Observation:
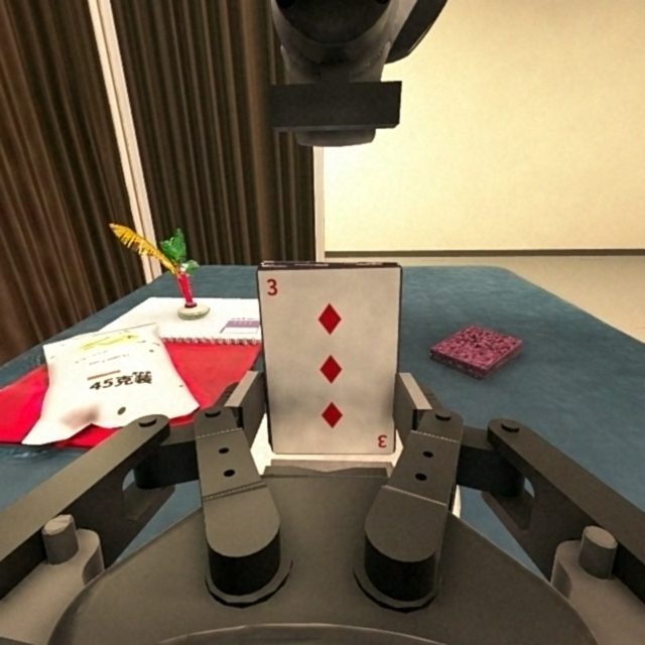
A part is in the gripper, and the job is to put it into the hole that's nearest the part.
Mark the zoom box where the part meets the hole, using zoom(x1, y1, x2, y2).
zoom(170, 250, 500, 580)
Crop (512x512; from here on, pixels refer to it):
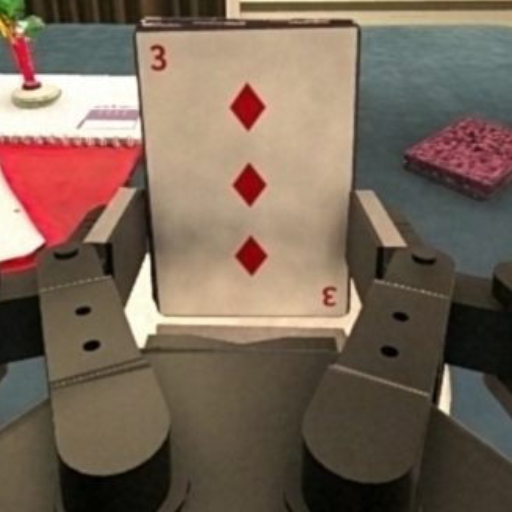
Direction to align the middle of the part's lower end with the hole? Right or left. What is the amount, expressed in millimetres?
0.5 mm right
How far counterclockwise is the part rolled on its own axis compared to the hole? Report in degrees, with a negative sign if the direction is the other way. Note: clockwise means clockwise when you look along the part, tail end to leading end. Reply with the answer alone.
0.5
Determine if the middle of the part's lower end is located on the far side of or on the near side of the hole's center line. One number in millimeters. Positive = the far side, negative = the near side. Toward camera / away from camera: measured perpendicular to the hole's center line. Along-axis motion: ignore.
-3.6
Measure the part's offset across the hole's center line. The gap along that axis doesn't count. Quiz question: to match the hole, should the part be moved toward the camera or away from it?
Away from it
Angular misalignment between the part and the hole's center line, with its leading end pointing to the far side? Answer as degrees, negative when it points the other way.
-5.9
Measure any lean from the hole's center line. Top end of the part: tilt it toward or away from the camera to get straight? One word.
toward
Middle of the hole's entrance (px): (251, 337)
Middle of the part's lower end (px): (250, 311)
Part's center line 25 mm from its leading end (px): (249, 241)
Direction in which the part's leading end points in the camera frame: [0.02, 0.96, 0.29]
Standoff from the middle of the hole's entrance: 14.3 mm
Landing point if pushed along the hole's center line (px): (250, 345)
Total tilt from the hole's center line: 5.9°
